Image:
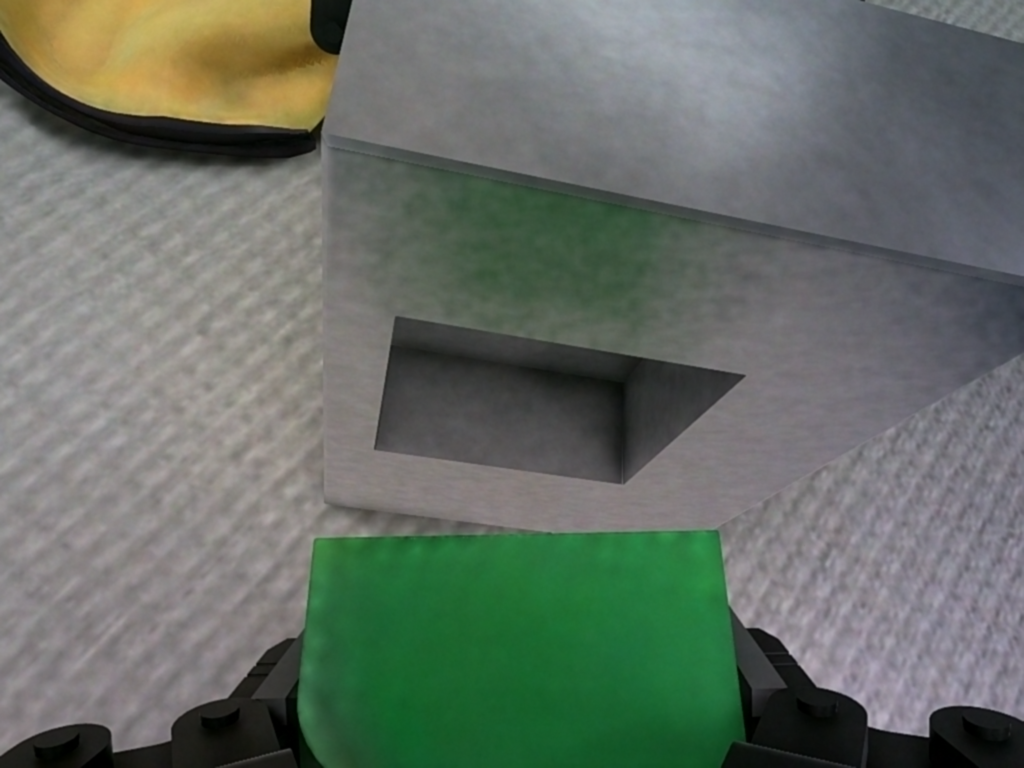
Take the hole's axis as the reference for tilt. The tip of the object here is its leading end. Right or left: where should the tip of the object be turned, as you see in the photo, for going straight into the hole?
right
